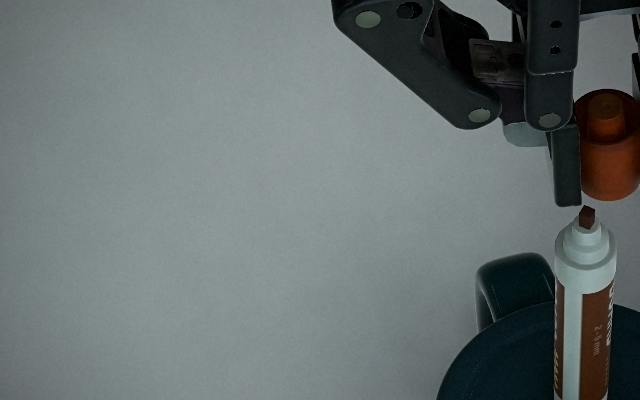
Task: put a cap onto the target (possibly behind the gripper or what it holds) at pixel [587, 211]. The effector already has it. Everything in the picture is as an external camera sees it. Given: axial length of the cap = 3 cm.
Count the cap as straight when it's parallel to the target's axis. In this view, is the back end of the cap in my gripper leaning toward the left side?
Yes
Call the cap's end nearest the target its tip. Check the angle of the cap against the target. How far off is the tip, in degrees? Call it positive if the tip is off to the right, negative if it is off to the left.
+3°
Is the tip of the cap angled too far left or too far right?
Too far right
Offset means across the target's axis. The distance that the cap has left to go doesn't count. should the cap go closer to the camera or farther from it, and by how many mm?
closer to the camera, 1.0 mm
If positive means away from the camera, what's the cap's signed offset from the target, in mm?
+1.0 mm
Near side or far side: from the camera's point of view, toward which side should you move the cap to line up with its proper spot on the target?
Near side
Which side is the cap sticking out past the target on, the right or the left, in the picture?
right
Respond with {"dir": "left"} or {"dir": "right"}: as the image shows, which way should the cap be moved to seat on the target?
{"dir": "left"}
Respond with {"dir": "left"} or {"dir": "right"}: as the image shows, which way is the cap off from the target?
{"dir": "right"}
